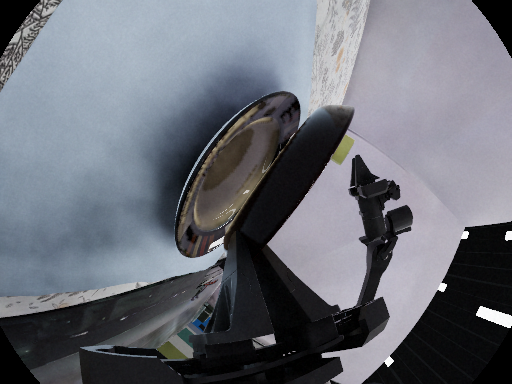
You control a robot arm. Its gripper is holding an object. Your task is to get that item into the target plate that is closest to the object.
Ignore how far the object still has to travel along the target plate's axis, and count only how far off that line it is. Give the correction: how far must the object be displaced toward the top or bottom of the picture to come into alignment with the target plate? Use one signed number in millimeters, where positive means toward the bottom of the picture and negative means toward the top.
+21.1 mm

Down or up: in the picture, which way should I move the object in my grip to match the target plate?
down

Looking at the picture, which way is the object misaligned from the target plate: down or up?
Up

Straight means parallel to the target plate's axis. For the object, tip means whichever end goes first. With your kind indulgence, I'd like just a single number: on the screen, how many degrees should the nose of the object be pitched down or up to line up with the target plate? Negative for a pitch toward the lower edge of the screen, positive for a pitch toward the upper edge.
-2°

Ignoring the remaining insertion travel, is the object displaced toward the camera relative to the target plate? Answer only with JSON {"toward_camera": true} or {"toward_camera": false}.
{"toward_camera": true}

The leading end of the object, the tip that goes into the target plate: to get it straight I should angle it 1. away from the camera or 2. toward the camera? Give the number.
1
